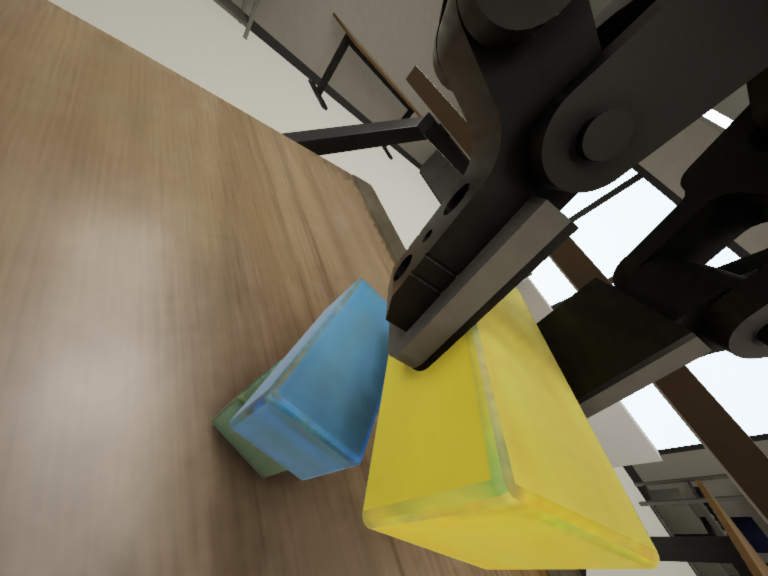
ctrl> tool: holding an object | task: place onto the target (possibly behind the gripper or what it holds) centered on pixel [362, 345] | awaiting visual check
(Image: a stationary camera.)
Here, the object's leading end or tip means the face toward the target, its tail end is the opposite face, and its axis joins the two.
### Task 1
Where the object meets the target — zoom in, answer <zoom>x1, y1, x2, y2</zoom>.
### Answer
<zoom>180, 156, 600, 576</zoom>
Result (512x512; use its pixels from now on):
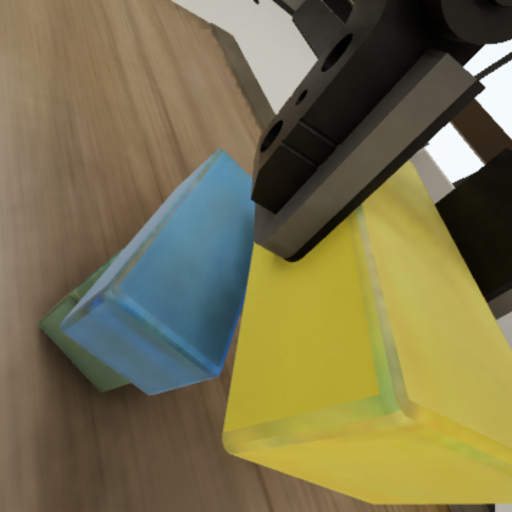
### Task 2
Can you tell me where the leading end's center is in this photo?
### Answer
(302, 286)
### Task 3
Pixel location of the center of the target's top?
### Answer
(222, 230)
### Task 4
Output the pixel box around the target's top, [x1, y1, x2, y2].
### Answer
[107, 145, 278, 381]
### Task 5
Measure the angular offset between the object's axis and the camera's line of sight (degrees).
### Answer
50 deg
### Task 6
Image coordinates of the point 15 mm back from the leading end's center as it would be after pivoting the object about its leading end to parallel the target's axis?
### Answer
(358, 262)
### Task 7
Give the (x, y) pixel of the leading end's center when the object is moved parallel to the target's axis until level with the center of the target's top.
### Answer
(257, 305)
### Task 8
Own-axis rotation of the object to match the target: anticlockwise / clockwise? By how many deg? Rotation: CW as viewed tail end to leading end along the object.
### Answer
Clockwise, 9 deg
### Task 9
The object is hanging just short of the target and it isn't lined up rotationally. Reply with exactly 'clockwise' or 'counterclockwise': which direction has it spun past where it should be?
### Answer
counterclockwise
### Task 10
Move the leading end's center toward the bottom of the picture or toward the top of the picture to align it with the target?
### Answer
Up
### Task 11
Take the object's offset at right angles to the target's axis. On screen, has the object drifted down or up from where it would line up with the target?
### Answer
Down
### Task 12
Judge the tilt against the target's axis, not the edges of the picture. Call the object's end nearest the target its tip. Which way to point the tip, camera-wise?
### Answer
Toward the camera.
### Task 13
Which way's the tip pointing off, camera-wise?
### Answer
Away from the camera.
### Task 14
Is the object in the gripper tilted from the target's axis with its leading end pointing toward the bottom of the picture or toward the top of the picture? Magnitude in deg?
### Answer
Down, 7 deg
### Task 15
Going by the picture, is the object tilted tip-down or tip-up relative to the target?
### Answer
tip-down
